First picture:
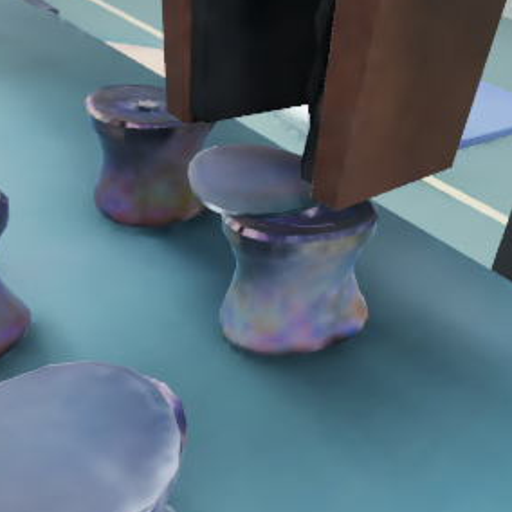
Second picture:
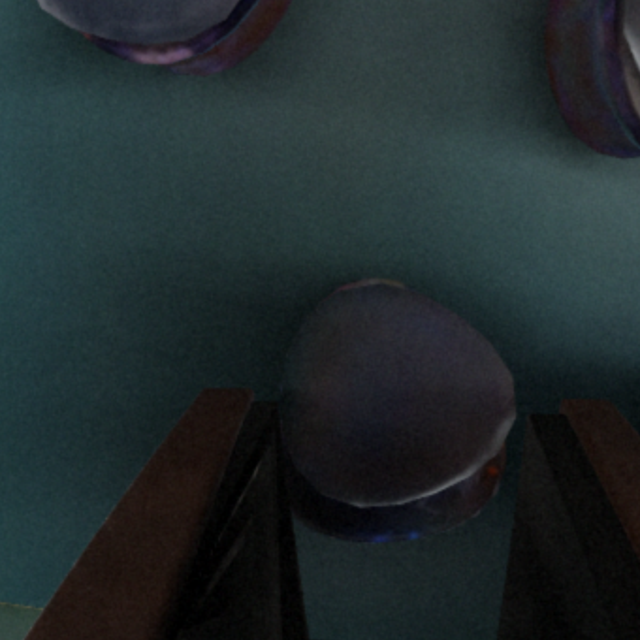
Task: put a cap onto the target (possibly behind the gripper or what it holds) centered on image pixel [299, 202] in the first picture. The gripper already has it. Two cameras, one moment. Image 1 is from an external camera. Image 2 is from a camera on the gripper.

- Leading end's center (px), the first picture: [261, 182]
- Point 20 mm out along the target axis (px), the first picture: [307, 74]
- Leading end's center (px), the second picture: [392, 399]
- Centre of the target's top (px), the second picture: [388, 452]
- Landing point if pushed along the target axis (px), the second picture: [388, 376]
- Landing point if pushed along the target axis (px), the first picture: [259, 217]

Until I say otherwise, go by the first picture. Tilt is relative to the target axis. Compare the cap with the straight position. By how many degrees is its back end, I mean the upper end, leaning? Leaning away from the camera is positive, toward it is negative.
-2.9°

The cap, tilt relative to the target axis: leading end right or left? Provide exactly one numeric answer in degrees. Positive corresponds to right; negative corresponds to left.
-1.3

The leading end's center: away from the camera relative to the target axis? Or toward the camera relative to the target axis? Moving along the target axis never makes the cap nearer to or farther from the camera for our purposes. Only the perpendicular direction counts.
Toward

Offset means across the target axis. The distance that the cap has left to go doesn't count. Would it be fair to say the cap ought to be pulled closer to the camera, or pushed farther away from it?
pushed
